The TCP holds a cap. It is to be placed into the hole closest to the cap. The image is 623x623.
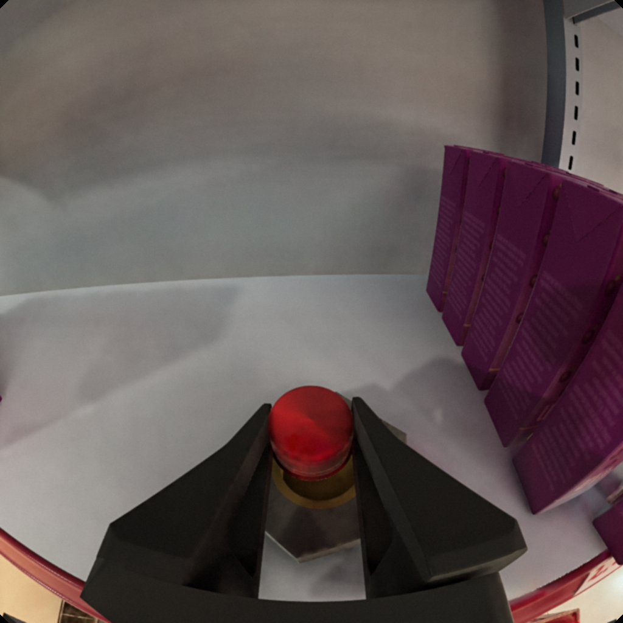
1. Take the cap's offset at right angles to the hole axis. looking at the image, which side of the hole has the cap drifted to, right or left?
left
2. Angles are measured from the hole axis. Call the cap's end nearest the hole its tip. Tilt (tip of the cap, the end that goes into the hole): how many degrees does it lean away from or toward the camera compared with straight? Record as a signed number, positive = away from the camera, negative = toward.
8.8°
